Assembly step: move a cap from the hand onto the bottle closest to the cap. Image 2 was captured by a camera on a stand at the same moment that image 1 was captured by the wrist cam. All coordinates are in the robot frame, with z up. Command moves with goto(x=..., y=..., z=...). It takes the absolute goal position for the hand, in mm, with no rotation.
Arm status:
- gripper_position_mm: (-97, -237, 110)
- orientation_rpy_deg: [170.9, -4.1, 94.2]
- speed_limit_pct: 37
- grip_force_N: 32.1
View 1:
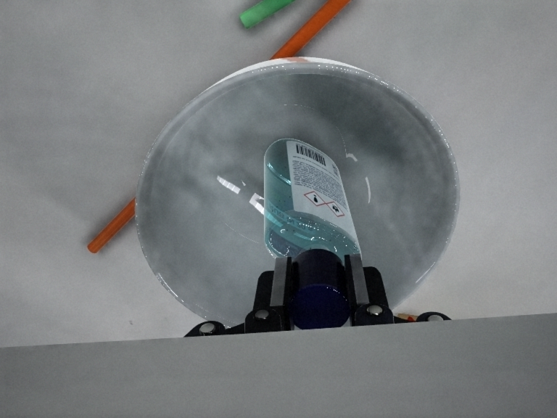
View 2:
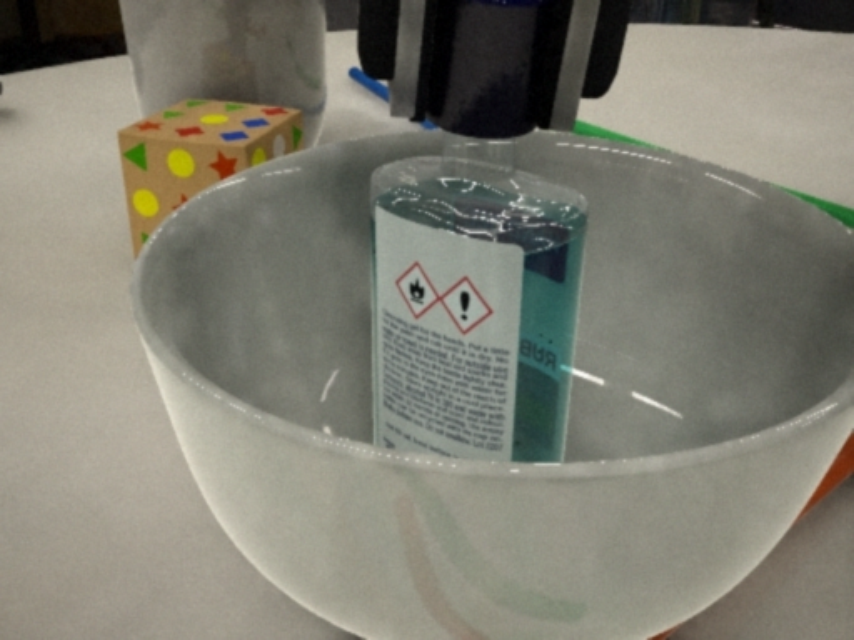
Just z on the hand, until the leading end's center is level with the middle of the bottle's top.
goto(x=-97, y=-237, z=98)

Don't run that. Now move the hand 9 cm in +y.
goto(x=-97, y=-147, z=110)
